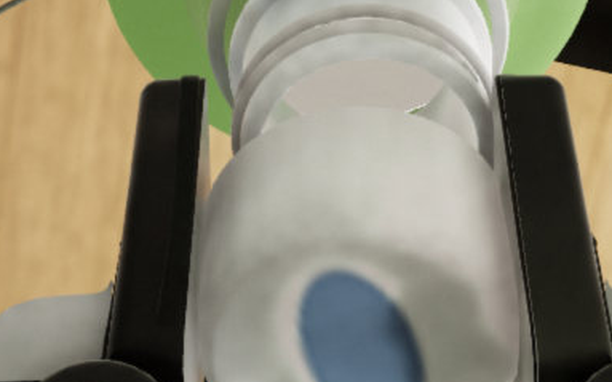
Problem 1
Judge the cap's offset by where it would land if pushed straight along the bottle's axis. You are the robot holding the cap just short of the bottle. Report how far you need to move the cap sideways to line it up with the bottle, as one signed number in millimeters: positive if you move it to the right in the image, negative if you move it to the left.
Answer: +1.8 mm
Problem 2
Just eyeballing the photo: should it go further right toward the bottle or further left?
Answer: It should go further right.
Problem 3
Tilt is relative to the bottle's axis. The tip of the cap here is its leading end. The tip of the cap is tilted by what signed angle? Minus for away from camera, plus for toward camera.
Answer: +5°
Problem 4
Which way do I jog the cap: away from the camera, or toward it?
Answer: toward
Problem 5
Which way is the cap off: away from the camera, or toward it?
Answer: away
